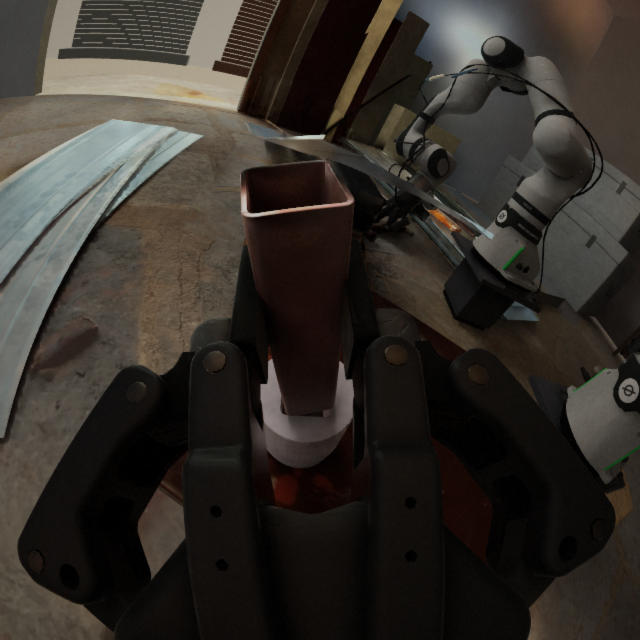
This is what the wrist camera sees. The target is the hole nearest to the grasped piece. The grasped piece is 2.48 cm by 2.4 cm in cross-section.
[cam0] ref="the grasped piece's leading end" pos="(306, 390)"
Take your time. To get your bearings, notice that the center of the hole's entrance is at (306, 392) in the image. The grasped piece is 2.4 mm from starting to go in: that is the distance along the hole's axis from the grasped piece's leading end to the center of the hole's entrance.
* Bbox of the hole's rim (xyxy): [279, 368, 331, 417]
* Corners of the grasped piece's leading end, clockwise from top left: (278, 372), (324, 364), (336, 408), (286, 417)
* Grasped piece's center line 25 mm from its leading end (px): (304, 365)
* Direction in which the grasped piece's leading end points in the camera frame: [0.00, 0.61, 0.79]
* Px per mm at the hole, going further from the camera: 1.8
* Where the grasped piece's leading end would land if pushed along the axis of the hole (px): (306, 392)
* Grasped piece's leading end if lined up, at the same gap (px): (306, 390)

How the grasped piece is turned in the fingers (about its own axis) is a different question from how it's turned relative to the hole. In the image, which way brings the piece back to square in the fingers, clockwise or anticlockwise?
clockwise

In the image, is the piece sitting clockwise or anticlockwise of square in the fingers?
anticlockwise

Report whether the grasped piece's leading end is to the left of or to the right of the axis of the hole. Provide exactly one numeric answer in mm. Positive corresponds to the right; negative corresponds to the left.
-0.1

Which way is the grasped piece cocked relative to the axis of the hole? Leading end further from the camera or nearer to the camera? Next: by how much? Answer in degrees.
1 degree further

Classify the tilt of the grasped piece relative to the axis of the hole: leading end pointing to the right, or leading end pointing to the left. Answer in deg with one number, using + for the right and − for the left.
+6

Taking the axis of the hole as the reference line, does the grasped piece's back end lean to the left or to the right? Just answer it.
Left

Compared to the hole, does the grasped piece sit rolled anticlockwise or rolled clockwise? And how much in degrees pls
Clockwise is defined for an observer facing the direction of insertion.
13 degrees anticlockwise

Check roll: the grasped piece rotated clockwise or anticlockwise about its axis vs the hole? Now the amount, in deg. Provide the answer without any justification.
13 degrees anticlockwise

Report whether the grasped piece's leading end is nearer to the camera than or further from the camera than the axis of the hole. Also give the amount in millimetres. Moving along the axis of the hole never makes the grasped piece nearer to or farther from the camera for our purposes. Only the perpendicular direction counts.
0.0 mm
